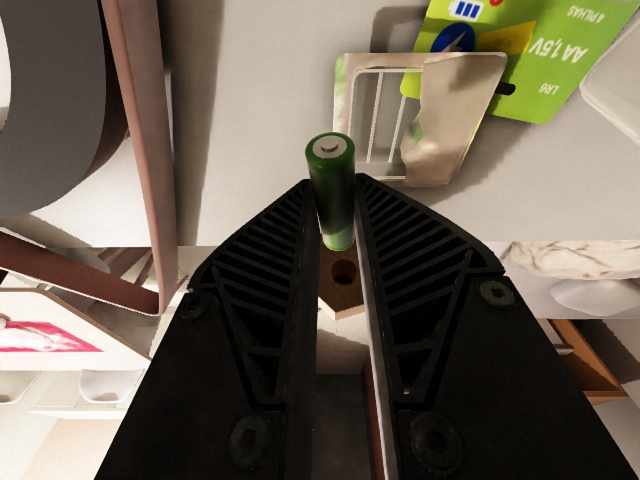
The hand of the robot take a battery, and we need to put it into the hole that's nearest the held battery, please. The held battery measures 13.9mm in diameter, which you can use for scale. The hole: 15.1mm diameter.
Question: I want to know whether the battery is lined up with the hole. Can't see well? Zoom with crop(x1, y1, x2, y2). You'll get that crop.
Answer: crop(260, 150, 420, 310)
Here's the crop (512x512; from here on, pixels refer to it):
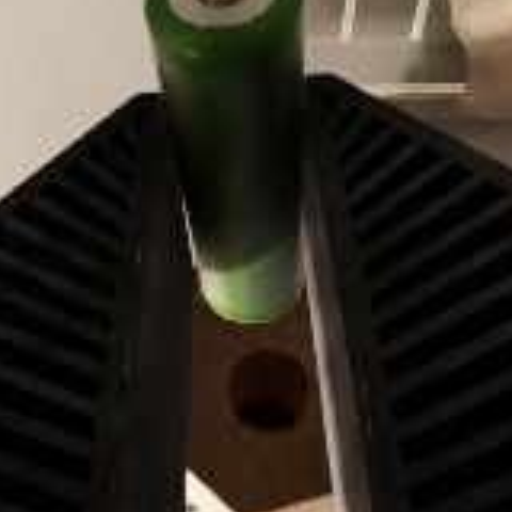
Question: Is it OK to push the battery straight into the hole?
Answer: No. Swing the battery's rear end 4 degrees right and 5 degrees to the near side, pivoting on its leading end. Shift the battery 3.9 mm right and 4.4 mm to the near side. Then push it straight in.
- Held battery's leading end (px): (252, 282)
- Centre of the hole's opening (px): (268, 389)
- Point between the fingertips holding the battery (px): (242, 191)
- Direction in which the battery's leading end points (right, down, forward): [0.12, 0.51, 0.85]
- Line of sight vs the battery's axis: 31 degrees
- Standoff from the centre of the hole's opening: 33.7 mm
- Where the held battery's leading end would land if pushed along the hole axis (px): (248, 363)
